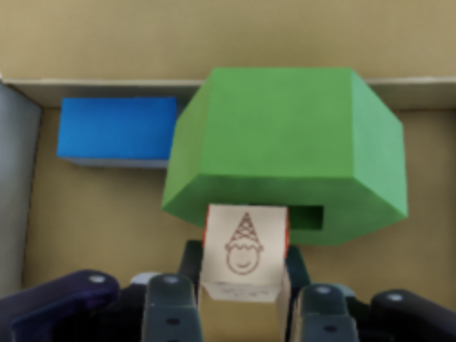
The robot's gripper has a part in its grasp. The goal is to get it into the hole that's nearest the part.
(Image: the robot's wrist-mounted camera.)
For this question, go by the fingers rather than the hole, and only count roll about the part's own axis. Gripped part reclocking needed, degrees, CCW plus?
-9°

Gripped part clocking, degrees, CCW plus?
+9°

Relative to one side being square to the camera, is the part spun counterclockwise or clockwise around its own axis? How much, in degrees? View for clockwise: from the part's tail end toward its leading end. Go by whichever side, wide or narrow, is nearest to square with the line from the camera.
Counterclockwise, 6°

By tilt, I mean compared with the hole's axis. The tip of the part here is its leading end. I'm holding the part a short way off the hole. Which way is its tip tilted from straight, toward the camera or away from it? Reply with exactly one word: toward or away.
away

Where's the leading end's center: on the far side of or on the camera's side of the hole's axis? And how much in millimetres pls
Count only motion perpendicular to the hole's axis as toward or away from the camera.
Can't tell exactly from this view: probably between 4.0 mm to the camera's side and 6.0 mm to the far side. A closer look or another angle would help.

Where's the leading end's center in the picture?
[250, 220]

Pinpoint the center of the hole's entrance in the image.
[282, 218]

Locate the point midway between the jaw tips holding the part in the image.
[240, 270]

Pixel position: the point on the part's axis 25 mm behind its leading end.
[245, 286]

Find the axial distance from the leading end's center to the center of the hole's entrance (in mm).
2.4 mm

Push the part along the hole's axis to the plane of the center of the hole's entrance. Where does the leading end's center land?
[251, 214]

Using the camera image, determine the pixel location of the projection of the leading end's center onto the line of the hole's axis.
[281, 224]
